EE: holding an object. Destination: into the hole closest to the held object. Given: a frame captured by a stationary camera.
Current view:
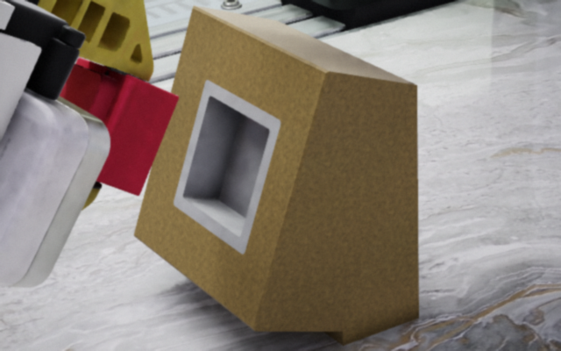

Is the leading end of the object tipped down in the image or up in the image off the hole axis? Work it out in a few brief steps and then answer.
Leading end at (133, 135)
10 mm back along its center line: (106, 125)
If it were straight, that would be at (105, 132)
The difference has a component of 7.7 px up in the image
At about 3.37 px/mm, that's 7.7 / 3.37 = 2.3 mm
Its rear end leans asin(2.3 / 10) = 13° that way, so its leading end points down in the image
Answer: down
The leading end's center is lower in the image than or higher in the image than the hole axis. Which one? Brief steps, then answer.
Leading end at (133, 135), hole at (224, 164)
Gap along the axis ≈ 34.7 mm
Pushed straight in, it lands at (226, 145)
Its miss has a component of 19.4 px up in the image
Scale that way ≈ 3.15 px/mm
Offset = 19.4 / 3.15 = 6.2 mm
Answer: higher
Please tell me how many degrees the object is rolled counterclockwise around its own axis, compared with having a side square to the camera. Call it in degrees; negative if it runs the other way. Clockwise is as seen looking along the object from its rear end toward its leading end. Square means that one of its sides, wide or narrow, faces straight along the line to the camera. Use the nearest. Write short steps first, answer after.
Across its leading end, its midline runs from (114, 184) to (153, 87)
Square to the camera, that would run from (114, 184) to (153, 86)
So it's rolled about 1° clockwise
Answer: -1
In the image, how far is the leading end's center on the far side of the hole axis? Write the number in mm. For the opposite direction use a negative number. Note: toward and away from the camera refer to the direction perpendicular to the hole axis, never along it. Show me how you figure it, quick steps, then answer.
Leading end at (133, 135), hole at (224, 164)
Gap along the axis ≈ 34.7 mm
Pushed straight in, it lands at (226, 145)
Its miss has a component of 0.4 px closer to the camera
Scale that way ≈ 1.83 px/mm
Offset = 0.4 / 1.83 = 0.2 mm
Answer: -0.2
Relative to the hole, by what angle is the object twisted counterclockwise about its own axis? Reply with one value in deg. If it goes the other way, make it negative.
7
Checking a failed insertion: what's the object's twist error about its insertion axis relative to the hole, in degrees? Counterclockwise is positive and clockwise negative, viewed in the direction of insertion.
7°
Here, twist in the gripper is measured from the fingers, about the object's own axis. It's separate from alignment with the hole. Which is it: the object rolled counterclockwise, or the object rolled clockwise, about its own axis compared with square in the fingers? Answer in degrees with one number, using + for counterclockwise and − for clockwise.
6
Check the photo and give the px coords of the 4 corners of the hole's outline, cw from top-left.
(209, 95), (270, 129), (240, 237), (182, 197)
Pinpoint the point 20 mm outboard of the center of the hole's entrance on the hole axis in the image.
(172, 159)
